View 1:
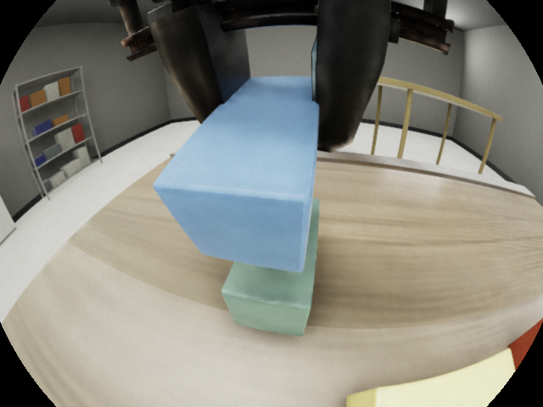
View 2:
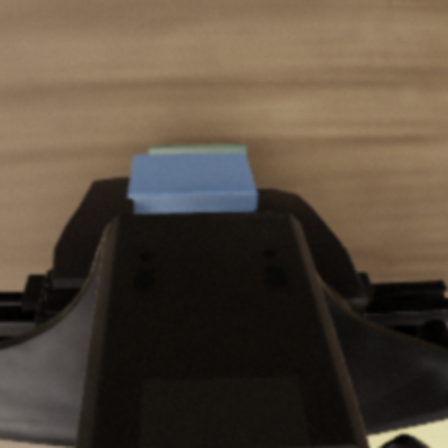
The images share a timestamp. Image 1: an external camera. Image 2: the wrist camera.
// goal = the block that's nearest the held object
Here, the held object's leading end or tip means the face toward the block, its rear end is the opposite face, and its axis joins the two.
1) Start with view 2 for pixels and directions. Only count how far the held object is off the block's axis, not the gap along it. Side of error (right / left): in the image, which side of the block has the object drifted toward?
Left

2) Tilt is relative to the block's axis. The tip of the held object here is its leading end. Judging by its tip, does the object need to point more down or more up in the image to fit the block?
down
